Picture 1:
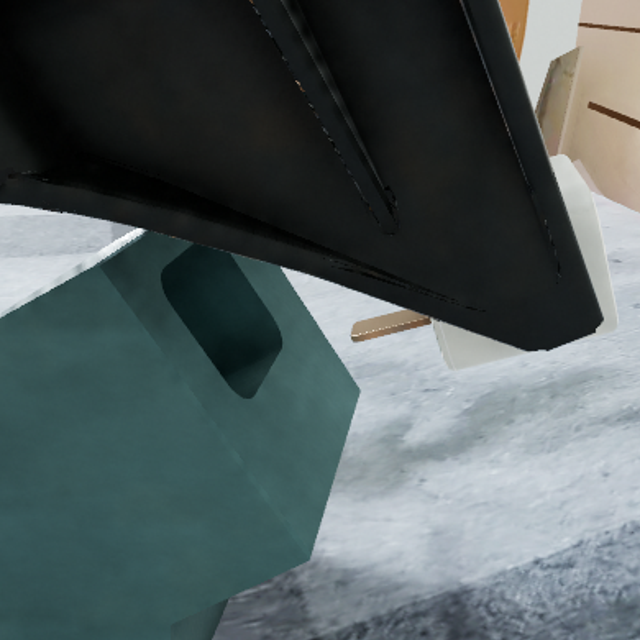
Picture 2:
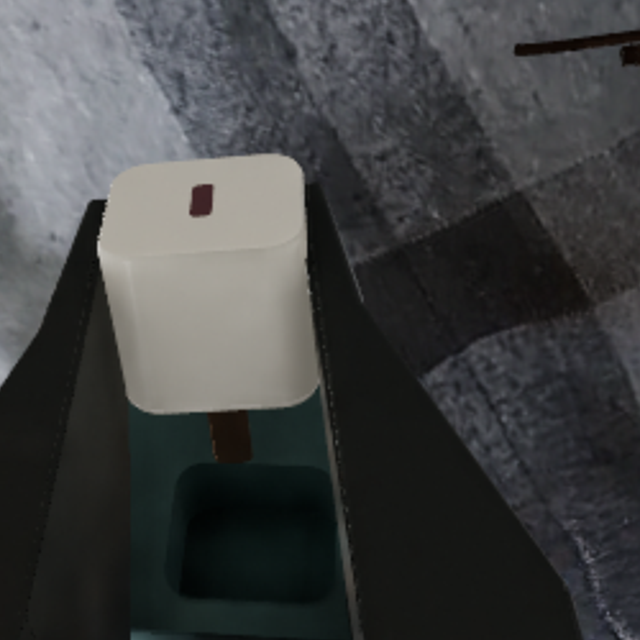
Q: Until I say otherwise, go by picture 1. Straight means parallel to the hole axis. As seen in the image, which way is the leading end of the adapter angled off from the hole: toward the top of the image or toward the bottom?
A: top
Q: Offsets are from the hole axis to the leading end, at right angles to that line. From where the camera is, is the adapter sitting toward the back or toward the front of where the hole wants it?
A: back
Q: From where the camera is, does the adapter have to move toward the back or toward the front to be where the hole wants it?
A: front
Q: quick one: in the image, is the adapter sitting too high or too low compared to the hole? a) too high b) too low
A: b
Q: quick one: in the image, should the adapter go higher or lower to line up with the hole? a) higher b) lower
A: a
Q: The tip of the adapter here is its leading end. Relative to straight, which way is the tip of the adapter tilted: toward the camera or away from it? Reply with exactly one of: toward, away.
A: toward
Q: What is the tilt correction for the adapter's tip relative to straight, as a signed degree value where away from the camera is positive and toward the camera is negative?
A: +5°
